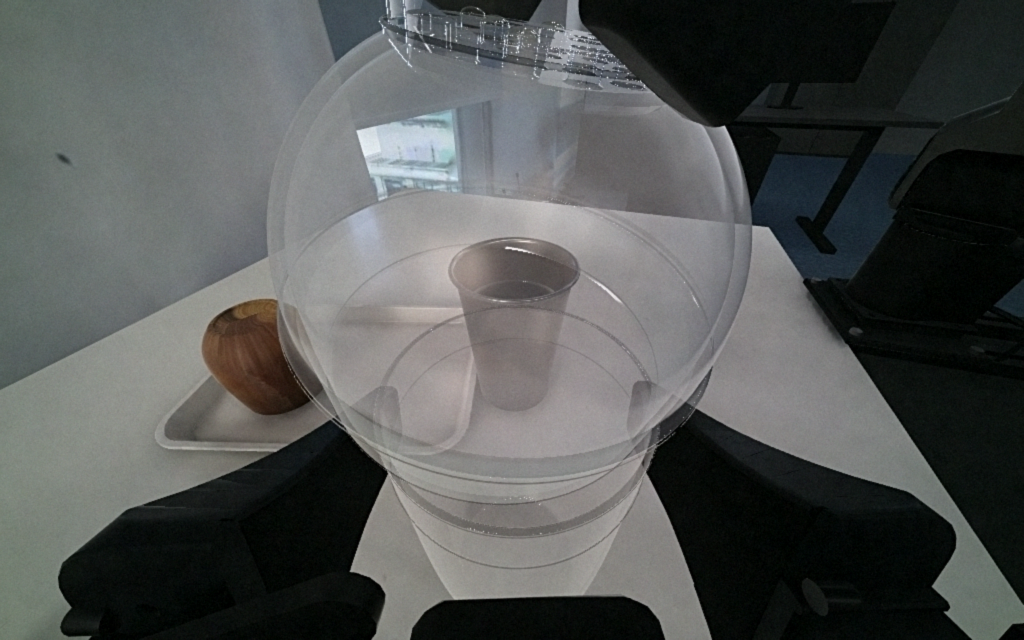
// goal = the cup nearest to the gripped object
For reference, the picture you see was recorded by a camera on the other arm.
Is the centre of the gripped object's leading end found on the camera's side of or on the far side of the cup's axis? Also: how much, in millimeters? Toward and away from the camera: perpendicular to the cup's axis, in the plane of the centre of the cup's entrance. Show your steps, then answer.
Leading end at [500, 331], cup at [516, 383]
Gap along the axis ≈ 25.3 mm
Pushed straight in, it lands at [502, 395]
Its miss has a component of 11.4 px towards the camera
Scale that way ≈ 2.51 px/mm
Offset = 11.4 / 2.51 = 4.5 mm
So: camera's side, 4.5 mm

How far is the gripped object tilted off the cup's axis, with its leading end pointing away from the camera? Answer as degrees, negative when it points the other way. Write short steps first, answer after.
If it were straight, the gripped object would be seen about 50° from end-on
It's seen about 43° from end-on
Its tail end leans 50 - 43 = 7° towards the camera, so its leading end points away from the camera
So: 7

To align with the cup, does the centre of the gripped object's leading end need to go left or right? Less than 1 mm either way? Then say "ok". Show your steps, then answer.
Leading end at [500, 331], cup at [516, 383]
Gap along the axis ≈ 25.3 mm
Pushed straight in, it lands at [502, 395]
Its miss has a component of 13.8 px left
Scale that way ≈ 3.22 px/mm
Offset = 13.8 / 3.22 = 4.3 mm
So: right

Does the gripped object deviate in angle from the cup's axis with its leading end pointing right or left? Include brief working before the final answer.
Leading end at [500, 331]
50 mm back along its center line: [532, 109]
If it were straight, that would be at [491, 100]
The difference has a component of 40.8 px right
At about 6.29 px/mm, that's 40.8 / 6.29 = 6.5 mm
Its tail end leans asin(6.5 / 50) = 7° that way, so its leading end points left
So: left
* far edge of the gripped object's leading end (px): [502, 245]
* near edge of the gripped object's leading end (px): [495, 505]
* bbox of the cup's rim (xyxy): [379, 307, 653, 528]
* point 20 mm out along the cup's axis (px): [516, 335]
